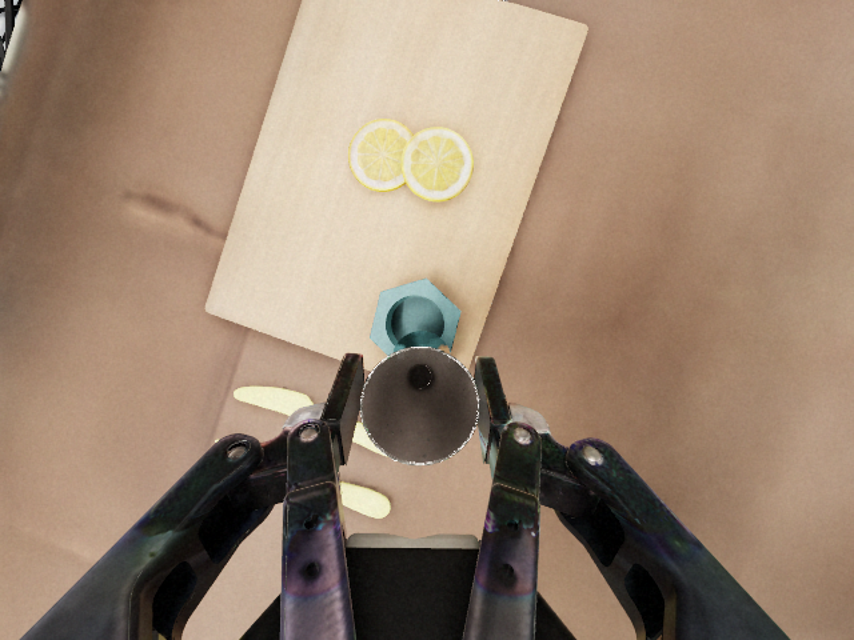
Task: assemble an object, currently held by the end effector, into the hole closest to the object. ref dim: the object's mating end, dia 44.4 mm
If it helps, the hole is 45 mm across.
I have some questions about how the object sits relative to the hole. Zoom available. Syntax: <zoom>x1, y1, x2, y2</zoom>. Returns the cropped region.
<zoom>330, 240, 550, 460</zoom>
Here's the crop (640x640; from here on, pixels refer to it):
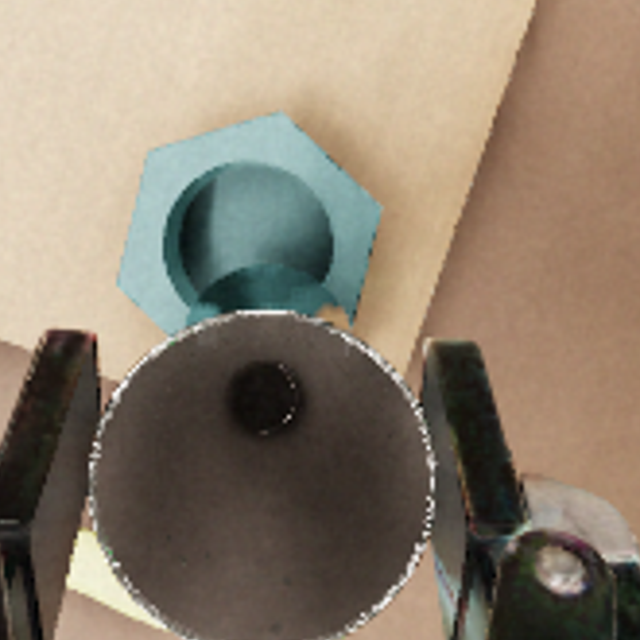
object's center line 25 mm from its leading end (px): [266, 367]
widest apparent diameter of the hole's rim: 172 px
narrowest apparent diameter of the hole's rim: 170 px
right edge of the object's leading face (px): [353, 350]
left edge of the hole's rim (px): [162, 246]
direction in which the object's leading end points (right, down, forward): [-0.01, -0.03, 1.00]
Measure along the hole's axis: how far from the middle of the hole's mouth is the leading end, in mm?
Hard to tell from nearly end-on: about 0 to 21 mm. A side view would help.
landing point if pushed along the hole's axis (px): [268, 347]
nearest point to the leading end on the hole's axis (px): [245, 247]
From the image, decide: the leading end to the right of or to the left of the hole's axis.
right
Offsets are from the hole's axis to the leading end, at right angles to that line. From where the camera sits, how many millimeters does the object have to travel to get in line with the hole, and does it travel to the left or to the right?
5.5 mm, to the left
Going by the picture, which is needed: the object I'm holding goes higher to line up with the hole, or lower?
higher
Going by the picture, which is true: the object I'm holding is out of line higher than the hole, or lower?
lower
